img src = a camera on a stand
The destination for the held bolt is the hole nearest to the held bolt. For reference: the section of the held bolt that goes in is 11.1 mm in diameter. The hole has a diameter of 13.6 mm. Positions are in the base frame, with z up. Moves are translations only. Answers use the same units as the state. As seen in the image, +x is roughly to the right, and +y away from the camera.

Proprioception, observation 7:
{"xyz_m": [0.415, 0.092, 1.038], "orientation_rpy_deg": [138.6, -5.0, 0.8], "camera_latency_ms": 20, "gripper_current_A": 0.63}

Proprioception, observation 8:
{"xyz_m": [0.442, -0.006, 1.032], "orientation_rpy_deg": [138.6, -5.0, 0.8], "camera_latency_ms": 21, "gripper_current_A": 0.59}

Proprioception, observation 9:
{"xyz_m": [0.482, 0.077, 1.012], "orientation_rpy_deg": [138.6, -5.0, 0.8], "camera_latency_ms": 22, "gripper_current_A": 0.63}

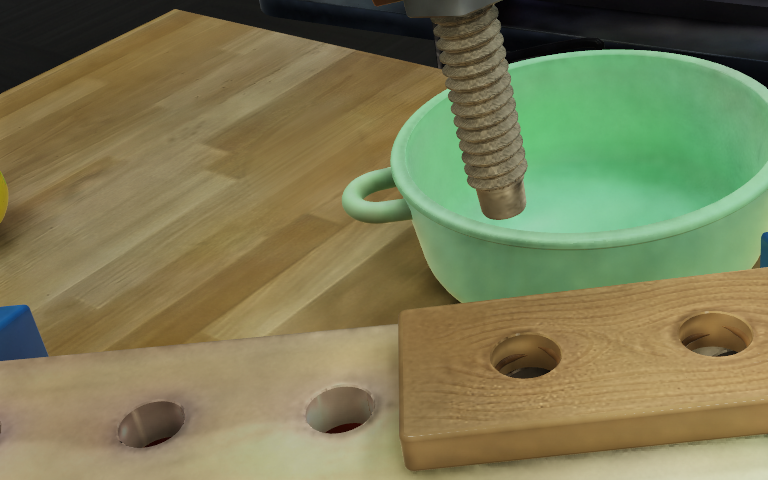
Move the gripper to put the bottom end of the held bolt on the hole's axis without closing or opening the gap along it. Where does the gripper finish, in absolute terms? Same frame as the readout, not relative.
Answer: [0.483, 0.072, 1.012]
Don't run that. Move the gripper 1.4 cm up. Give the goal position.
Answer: [0.482, 0.077, 1.026]
